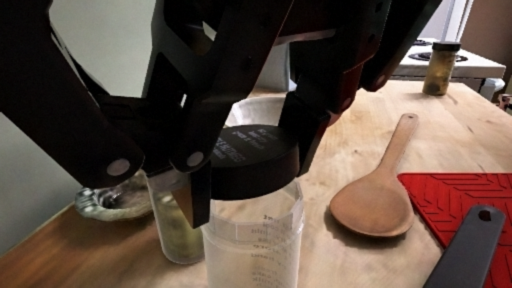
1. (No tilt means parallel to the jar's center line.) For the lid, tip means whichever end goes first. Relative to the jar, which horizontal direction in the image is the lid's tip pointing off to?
Right
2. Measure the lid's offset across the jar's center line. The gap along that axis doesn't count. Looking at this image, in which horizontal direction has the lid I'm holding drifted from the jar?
To the left.
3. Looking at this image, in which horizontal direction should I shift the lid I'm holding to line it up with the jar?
To the right.
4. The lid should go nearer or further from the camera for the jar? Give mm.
Nearer, 7.4 mm.
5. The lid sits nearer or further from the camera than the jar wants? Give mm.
Further, 7.4 mm.
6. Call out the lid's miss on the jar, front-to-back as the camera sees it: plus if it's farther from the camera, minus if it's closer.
+7.4 mm
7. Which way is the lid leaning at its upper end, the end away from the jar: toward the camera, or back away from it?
Back away from it
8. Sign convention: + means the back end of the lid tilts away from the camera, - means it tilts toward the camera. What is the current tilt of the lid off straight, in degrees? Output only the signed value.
+5
